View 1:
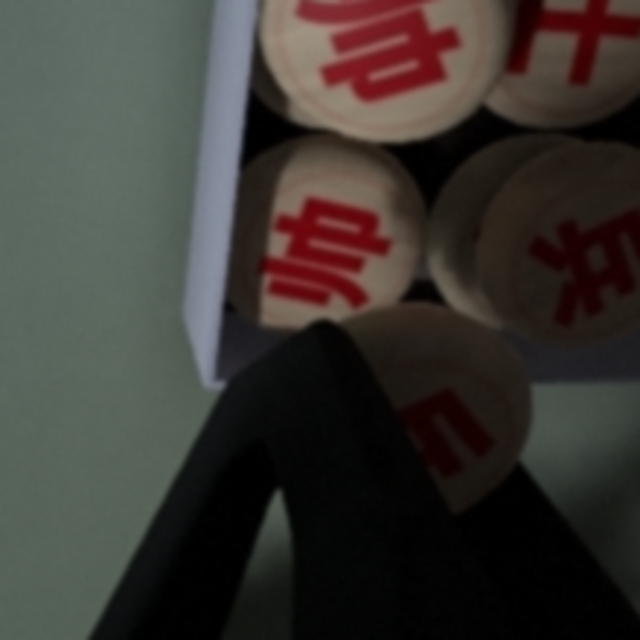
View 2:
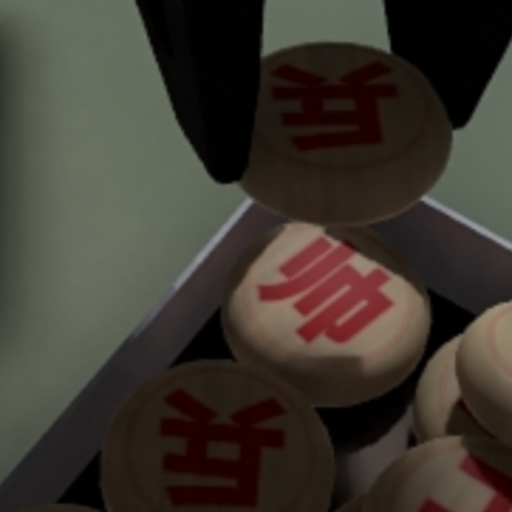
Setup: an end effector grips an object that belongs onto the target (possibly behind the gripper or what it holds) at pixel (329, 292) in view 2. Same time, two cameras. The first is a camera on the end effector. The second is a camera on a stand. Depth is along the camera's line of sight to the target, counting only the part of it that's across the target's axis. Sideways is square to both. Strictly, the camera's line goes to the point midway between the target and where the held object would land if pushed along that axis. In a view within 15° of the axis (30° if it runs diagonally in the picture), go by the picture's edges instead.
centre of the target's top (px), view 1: (327, 253)
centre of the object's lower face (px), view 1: (395, 392)
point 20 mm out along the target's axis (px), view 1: (370, 339)
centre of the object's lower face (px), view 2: (332, 157)
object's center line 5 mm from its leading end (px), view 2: (334, 124)
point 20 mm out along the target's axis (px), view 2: (346, 196)
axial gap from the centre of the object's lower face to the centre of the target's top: 26.9 mm
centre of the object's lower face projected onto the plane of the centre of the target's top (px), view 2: (309, 289)
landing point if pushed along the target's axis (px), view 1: (333, 270)

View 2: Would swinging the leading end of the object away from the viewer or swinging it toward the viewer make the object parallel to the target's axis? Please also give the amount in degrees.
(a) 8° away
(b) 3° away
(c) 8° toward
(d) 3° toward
a

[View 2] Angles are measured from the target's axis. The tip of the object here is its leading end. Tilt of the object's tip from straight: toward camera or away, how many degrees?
Toward, 8°

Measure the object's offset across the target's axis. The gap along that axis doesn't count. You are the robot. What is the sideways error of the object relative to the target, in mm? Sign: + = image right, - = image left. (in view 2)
-2.5 mm

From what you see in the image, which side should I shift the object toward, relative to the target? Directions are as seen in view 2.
The right

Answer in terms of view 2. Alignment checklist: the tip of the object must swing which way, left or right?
left

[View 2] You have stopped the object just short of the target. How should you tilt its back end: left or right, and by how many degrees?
Right, 5°

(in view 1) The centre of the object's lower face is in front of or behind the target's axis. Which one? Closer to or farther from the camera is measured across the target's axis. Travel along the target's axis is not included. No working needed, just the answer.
behind

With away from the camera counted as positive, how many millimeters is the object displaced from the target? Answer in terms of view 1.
2.5 mm
